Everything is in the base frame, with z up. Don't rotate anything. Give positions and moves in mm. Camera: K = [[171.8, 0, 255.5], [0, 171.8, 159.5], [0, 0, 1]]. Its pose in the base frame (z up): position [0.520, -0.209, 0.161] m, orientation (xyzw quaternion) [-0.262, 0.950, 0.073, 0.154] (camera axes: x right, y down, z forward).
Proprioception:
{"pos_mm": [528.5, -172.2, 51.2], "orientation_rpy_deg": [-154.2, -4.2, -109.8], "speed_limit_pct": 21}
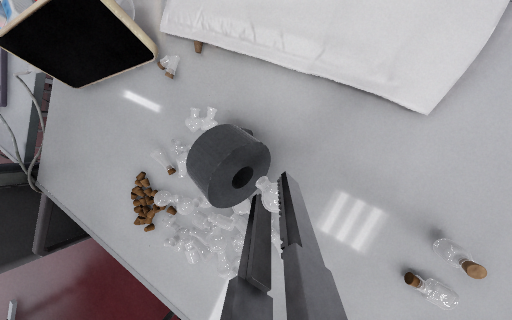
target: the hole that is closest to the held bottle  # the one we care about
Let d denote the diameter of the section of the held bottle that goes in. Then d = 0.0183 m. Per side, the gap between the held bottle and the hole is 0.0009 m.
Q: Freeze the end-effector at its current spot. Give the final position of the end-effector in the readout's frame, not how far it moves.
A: [528.5, -172.2, 51.2]
